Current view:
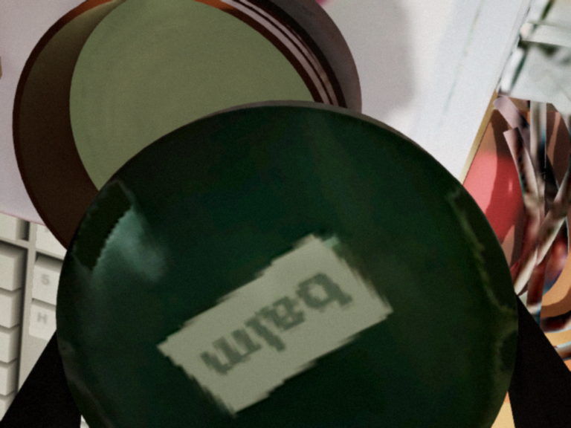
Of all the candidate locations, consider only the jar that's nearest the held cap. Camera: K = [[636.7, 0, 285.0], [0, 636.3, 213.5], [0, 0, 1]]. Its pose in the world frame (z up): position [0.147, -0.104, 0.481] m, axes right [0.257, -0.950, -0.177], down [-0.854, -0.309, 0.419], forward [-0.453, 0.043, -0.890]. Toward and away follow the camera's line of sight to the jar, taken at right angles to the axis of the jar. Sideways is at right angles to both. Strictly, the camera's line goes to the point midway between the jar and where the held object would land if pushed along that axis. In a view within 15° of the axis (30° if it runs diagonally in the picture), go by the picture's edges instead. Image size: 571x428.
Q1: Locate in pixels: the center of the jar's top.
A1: (169, 164)
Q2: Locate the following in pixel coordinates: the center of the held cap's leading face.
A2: (286, 307)
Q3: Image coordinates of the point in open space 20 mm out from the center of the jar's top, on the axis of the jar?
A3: (133, 201)
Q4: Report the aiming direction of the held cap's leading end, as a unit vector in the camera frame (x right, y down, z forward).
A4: [0.06, -0.24, 0.97]
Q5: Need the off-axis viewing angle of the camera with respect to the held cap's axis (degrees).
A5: 22°
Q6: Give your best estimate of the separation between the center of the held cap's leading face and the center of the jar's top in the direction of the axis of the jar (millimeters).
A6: 18.3 mm
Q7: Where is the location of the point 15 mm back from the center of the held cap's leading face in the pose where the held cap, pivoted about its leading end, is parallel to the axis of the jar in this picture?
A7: (272, 354)
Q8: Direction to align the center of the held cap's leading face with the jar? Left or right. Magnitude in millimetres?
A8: left, 35.7 mm
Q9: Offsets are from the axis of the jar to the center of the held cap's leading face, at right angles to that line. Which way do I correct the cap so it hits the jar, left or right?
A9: left
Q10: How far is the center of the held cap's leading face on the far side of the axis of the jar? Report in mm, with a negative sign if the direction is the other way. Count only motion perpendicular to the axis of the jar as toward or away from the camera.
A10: +4.7
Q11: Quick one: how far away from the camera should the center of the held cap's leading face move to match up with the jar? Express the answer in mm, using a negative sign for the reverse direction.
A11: -4.7
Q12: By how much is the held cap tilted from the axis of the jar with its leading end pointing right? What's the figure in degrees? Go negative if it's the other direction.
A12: 0
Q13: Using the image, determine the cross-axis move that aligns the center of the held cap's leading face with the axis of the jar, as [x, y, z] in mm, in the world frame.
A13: [13.0, 33.5, 0.0]
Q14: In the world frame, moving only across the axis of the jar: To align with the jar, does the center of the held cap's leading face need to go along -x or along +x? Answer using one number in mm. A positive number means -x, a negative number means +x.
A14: -13.0
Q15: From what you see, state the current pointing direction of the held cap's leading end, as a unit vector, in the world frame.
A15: [-0.22, 0.06, -0.97]
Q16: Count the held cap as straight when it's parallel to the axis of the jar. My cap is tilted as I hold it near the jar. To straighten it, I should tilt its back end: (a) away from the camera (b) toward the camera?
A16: a
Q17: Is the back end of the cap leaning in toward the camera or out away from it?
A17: toward
